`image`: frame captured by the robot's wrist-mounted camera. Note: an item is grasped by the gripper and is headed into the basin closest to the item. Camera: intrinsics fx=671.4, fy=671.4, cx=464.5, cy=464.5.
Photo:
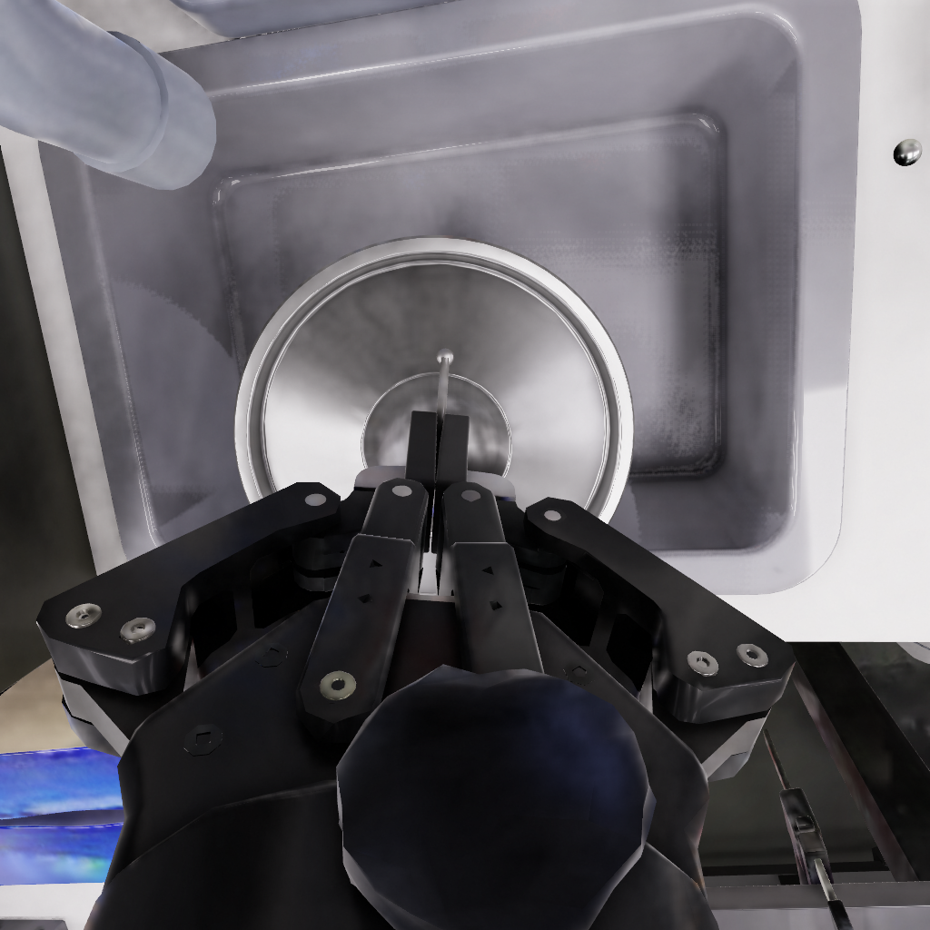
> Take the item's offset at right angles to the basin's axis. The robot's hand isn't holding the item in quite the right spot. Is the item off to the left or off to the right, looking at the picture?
It's off to the right.
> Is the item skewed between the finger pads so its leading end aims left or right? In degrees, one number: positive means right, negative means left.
-1
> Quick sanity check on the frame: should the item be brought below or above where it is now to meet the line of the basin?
Above
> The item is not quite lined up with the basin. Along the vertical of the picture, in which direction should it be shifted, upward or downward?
Upward
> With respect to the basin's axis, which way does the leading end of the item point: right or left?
left
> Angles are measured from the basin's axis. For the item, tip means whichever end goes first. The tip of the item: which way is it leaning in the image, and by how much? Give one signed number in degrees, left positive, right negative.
12°
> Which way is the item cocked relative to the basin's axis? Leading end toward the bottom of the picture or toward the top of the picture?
up
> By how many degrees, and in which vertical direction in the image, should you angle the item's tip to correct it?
3° down
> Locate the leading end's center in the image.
(436, 439)
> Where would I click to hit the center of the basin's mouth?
(425, 331)
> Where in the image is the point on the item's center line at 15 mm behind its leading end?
(436, 452)
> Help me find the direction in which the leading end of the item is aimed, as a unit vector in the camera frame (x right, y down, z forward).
[-0.04, -0.29, 0.96]
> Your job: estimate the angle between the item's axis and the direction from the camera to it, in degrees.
15
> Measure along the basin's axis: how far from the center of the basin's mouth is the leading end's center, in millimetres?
Hard to tell when looking along the axis: probably 12 to 35 mm. A side view would settle it.
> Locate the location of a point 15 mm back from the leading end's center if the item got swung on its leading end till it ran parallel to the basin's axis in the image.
(425, 449)
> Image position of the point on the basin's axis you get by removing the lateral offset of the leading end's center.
(412, 333)
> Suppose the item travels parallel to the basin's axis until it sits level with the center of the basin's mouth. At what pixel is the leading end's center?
(447, 428)
